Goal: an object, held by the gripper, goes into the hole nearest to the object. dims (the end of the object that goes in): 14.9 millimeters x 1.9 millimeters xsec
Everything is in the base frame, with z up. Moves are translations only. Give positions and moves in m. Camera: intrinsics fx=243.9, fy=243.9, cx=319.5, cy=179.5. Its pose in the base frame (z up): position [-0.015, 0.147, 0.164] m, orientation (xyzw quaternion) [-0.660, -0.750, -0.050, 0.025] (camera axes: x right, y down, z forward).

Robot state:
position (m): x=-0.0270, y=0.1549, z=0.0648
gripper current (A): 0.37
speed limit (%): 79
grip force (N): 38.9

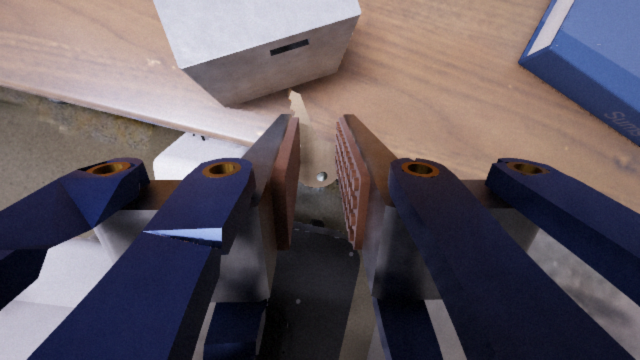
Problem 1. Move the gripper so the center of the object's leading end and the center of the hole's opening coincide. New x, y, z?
x=-0.0457, y=0.1516, z=0.0654
